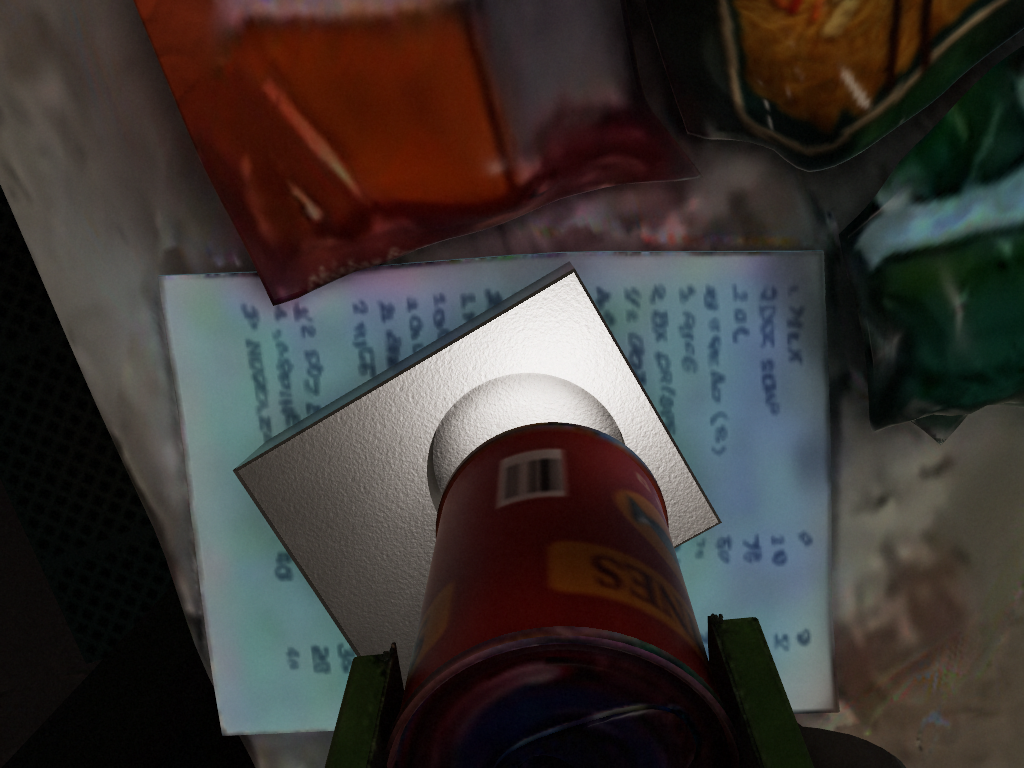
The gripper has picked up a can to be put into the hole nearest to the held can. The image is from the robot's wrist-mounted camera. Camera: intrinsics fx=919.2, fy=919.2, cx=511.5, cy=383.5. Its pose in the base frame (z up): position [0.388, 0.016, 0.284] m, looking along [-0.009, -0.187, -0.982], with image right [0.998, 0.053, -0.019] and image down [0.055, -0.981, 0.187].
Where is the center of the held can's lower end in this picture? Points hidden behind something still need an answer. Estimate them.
(551, 528)
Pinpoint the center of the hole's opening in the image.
(527, 471)
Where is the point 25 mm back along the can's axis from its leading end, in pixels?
(554, 583)
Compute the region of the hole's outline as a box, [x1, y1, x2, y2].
[427, 372, 628, 567]
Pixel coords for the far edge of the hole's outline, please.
(530, 567)
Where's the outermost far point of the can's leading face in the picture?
(554, 627)
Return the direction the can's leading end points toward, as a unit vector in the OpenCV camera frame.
[0.02, -0.32, 0.95]
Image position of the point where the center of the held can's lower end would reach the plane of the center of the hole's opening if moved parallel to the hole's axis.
(548, 481)
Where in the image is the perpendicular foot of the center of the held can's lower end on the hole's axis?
(527, 516)
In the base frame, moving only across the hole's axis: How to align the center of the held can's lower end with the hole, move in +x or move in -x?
-x
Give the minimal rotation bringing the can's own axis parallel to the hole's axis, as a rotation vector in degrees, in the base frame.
[-8, 0, 0]
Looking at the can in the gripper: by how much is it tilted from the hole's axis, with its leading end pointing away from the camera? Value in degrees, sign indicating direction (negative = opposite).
-8
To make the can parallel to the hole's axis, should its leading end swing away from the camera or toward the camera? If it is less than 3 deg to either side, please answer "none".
away
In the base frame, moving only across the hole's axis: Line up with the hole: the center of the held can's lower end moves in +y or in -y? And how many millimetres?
+y, 2.5 mm
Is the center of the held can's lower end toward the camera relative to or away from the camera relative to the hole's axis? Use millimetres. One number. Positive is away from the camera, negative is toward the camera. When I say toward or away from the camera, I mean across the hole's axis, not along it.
3.0
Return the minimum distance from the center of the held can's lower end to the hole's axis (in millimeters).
6.4 mm
